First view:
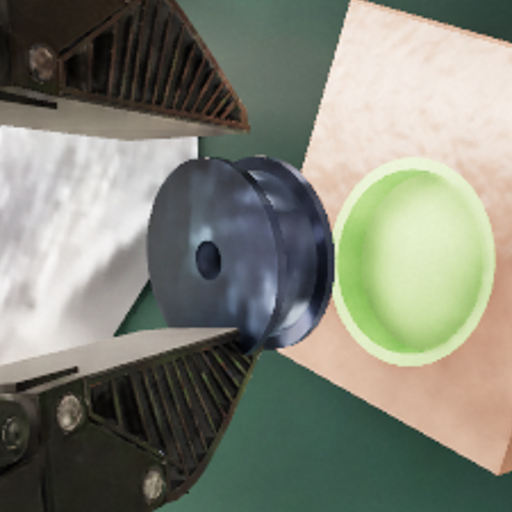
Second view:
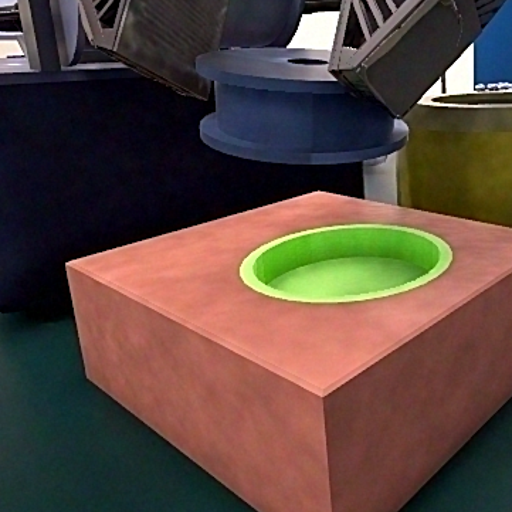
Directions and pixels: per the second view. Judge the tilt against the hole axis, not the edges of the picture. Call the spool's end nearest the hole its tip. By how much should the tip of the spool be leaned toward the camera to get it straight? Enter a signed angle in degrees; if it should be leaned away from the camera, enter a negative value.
7°
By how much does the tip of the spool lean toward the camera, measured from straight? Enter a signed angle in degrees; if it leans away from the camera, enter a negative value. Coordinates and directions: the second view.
-7°
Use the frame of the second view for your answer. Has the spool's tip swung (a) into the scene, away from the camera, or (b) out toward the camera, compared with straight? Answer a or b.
a
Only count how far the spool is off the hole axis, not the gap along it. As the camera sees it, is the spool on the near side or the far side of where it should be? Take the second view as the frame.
the near side
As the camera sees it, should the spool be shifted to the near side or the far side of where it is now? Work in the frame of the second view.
the far side
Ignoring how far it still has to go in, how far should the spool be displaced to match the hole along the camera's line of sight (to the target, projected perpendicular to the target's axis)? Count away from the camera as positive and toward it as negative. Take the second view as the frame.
+10.3 mm
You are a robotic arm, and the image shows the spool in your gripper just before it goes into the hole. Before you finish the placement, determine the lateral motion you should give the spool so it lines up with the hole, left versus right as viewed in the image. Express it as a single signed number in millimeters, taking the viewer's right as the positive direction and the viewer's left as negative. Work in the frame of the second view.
+6.8 mm
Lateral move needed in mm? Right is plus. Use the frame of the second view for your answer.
6.8 mm
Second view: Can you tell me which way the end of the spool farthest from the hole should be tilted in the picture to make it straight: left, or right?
Left
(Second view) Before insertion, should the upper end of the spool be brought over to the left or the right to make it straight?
left
